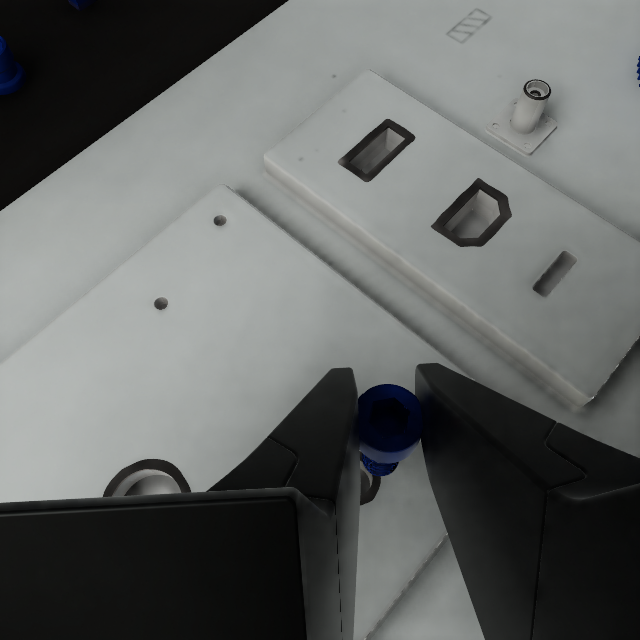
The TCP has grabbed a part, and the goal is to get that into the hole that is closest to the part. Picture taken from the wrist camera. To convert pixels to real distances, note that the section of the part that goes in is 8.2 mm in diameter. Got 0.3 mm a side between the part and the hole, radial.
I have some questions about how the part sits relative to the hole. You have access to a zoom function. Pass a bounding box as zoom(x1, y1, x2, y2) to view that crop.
zoom(290, 350, 430, 490)
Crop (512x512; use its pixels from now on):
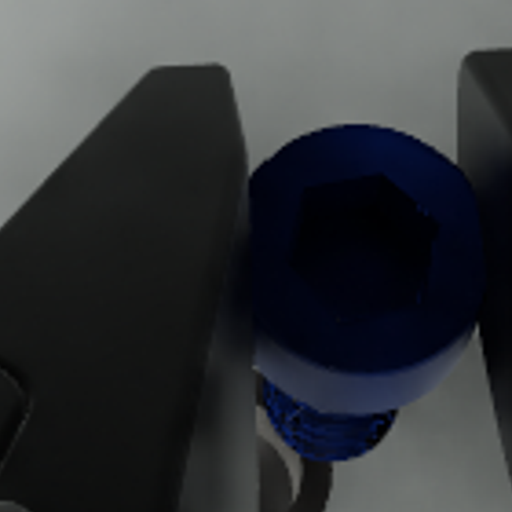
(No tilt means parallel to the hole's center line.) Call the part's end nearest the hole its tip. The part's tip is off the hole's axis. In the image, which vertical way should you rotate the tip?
Up
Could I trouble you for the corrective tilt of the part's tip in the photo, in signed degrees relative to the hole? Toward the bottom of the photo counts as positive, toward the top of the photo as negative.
-2°
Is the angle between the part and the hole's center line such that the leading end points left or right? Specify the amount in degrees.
2° right
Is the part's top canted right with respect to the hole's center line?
No
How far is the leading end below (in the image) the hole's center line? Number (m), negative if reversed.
-0.0019
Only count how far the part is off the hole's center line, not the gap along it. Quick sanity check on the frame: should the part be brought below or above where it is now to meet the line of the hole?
Below
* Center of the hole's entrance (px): [234, 466]
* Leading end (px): [329, 393]
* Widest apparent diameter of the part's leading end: 140 px
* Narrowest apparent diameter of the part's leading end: 133 px
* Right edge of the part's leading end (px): [399, 392]
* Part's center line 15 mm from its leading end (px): [345, 322]
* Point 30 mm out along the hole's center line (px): [261, 362]
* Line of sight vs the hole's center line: 11°
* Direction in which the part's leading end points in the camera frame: [0.04, 0.46, 0.89]
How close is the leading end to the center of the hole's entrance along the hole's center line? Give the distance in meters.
Hard to tell from nearly end-on: roughly 0.0030 to 0.0190 m. A side view would settle it.
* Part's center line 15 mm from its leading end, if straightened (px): [354, 333]
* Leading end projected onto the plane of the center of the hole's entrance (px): [312, 437]
